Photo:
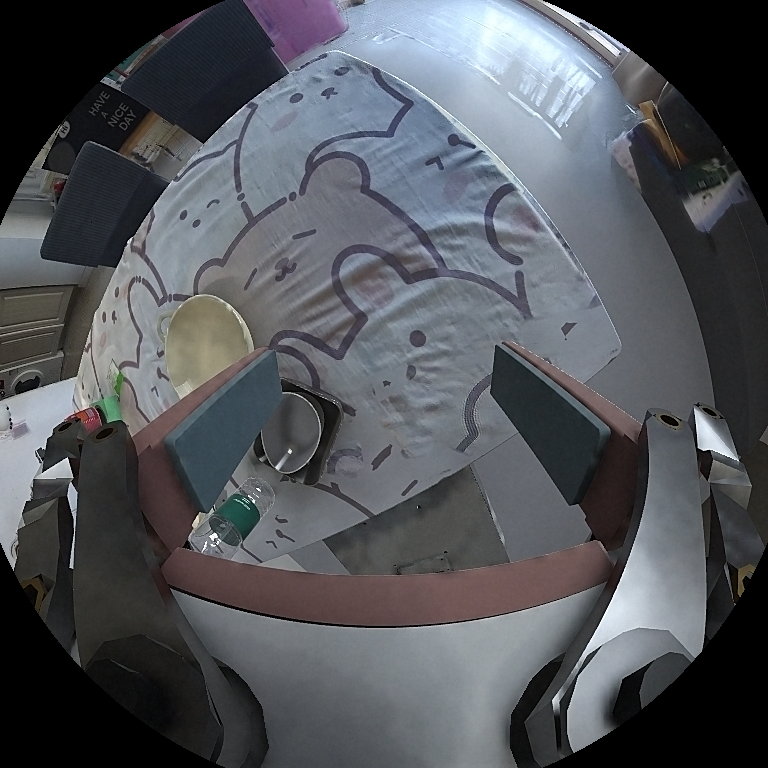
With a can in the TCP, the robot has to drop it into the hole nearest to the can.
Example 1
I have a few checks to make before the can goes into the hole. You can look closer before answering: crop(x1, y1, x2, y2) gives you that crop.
crop(60, 360, 160, 460)
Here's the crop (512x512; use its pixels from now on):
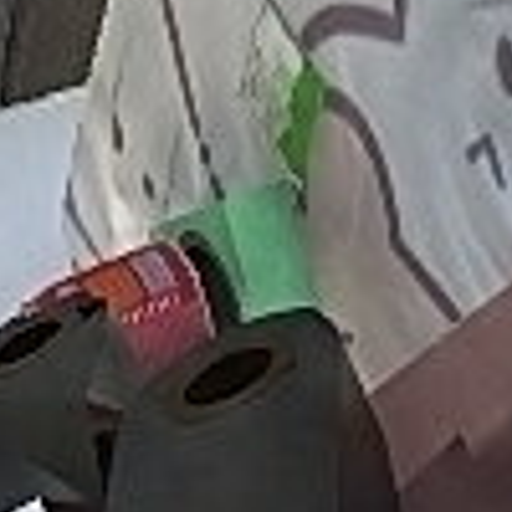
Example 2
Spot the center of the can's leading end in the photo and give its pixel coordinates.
(183, 302)
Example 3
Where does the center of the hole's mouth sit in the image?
(211, 311)
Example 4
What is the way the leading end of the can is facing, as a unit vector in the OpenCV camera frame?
[0.12, -0.25, 0.96]
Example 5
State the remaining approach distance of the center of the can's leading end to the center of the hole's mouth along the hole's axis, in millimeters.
Can't tell exactly at this size: probably 0 to 64 mm. A closer look would settle it.
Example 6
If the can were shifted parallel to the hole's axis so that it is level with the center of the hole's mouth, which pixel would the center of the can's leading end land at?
(202, 294)
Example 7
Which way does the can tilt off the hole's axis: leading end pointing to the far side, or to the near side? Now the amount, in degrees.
1 degree to the far side
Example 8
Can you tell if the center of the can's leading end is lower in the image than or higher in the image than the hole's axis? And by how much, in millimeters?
Can't tell exactly from this view: somewhere between 14.0 mm higher and 4.0 mm higher. I'd look again from closer, or from another side.
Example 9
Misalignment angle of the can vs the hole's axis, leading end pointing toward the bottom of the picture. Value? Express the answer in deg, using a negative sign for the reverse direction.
-2
